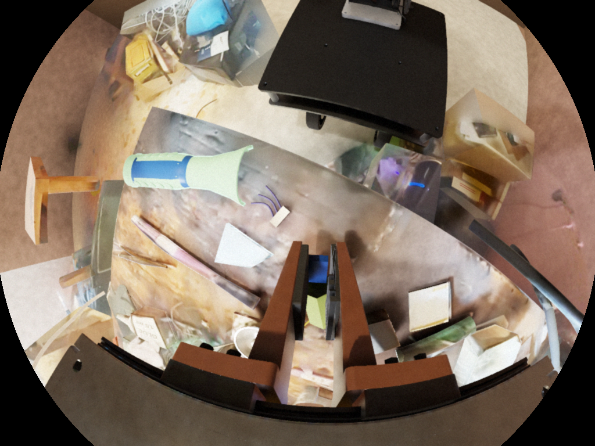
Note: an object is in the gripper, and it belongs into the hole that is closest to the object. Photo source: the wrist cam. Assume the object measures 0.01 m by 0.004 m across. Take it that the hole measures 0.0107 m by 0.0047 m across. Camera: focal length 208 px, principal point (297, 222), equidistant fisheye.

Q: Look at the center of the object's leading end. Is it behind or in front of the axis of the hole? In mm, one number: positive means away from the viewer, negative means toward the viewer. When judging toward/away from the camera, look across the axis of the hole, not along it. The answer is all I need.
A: +1.9
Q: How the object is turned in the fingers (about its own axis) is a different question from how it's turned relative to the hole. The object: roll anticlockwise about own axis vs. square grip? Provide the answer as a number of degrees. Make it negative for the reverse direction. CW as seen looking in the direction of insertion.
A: -2
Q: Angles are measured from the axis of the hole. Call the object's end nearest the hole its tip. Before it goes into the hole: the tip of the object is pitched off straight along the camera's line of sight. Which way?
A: Away from the lens
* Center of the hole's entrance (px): (317, 285)
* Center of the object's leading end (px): (317, 279)
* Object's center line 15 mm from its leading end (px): (317, 262)
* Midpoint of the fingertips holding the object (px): (318, 265)
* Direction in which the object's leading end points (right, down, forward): [0.06, 0.77, 0.64]
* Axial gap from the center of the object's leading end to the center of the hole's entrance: 2.5 mm
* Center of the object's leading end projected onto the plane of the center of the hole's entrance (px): (317, 282)
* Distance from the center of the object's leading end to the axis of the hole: 1.9 mm
